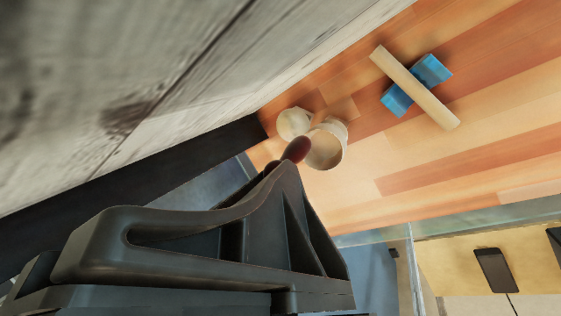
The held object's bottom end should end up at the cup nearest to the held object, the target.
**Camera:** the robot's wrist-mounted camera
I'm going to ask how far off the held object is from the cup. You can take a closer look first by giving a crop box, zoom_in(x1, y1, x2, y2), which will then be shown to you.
zoom_in(220, 50, 370, 200)
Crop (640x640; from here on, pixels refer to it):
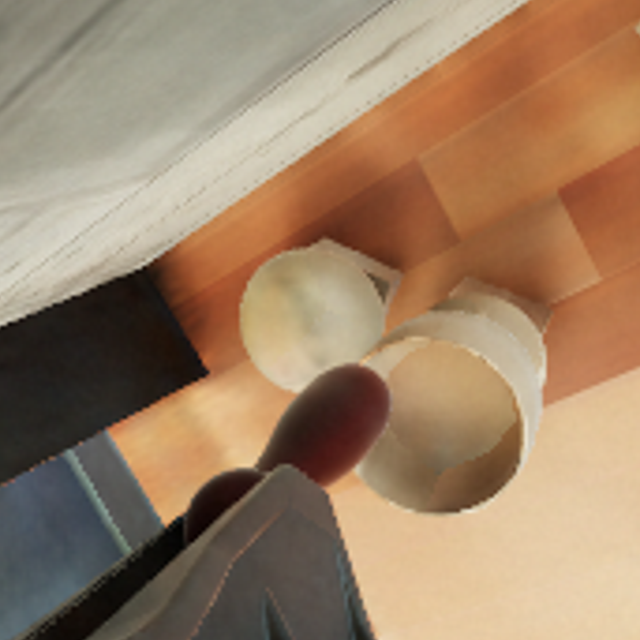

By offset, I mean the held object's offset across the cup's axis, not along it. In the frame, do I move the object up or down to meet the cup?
down

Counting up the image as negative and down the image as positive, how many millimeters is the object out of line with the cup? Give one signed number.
-15.1 mm

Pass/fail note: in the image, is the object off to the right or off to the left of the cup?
Off to the left

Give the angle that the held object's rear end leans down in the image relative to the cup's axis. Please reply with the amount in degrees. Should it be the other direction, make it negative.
-1

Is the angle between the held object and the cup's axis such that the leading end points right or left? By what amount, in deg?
left, 1 degree

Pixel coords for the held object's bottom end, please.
(355, 399)

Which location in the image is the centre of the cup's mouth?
(427, 430)

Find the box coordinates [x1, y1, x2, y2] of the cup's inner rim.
[340, 341, 521, 513]

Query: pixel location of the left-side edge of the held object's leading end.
(317, 394)

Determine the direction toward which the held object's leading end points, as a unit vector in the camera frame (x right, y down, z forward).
[0.37, -0.37, 0.85]

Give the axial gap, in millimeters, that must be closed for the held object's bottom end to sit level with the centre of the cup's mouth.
24.6 mm

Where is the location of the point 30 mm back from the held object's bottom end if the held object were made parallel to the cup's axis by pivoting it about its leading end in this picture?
(306, 451)

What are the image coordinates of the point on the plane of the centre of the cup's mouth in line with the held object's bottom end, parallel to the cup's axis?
(386, 365)

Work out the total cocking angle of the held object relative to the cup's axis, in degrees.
2 degrees
